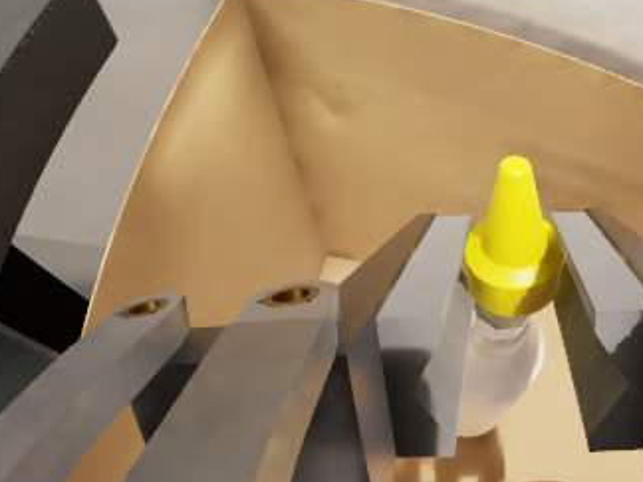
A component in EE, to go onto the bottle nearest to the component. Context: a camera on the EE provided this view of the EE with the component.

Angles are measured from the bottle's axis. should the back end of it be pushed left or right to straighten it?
right
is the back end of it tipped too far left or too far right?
left
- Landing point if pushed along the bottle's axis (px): x=504, y=302
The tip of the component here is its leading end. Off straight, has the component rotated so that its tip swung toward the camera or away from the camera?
Toward the camera
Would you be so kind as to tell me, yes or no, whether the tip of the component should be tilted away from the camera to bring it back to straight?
Yes
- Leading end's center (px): x=513, y=279
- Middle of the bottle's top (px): x=503, y=300
